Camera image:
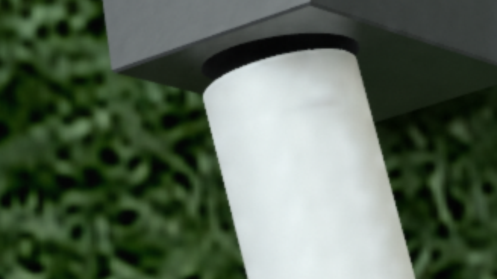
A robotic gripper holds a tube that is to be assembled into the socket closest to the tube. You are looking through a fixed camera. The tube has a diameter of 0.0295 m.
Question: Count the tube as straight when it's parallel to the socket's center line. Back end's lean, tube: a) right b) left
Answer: a
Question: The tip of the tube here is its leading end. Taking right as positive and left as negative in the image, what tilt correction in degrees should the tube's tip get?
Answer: 6°
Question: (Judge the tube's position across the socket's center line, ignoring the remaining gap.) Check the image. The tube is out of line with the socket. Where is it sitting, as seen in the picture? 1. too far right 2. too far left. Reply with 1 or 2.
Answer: 2
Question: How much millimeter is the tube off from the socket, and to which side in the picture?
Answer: 0.7 mm to the left
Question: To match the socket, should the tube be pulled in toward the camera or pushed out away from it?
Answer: Pushed out
